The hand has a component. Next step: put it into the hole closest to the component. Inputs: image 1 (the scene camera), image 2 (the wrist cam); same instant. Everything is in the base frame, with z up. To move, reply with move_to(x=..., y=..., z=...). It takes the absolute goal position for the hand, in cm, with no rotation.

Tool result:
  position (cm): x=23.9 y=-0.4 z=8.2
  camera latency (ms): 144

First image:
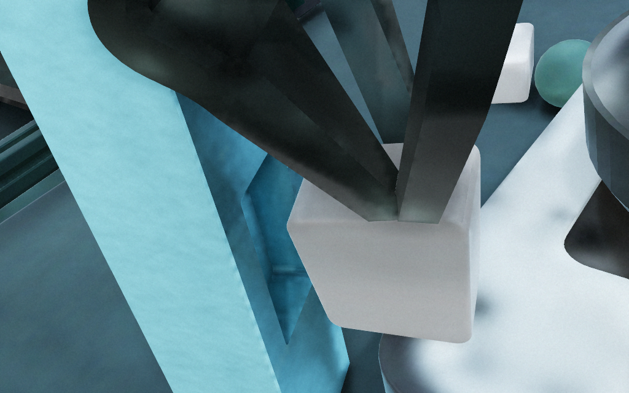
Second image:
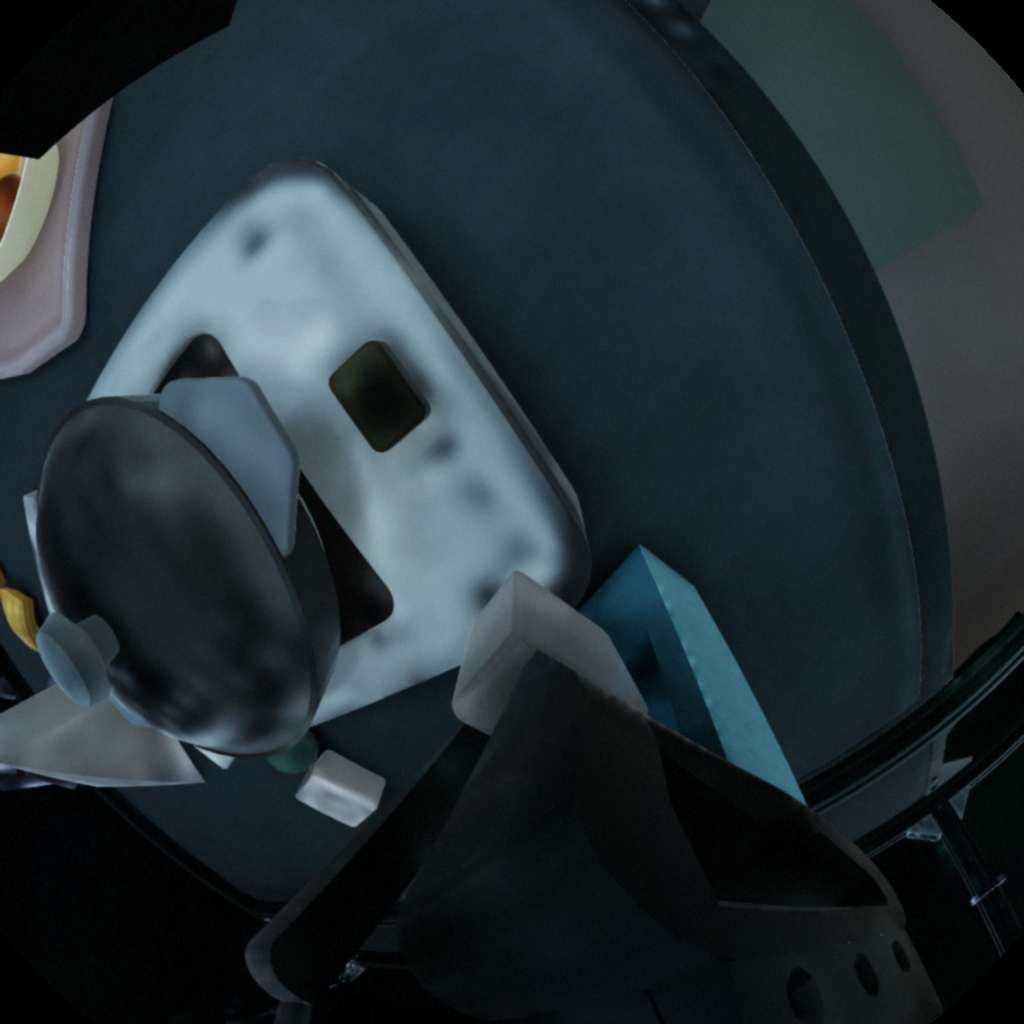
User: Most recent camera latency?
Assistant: 144 ms
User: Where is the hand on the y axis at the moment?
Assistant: -0.4 cm
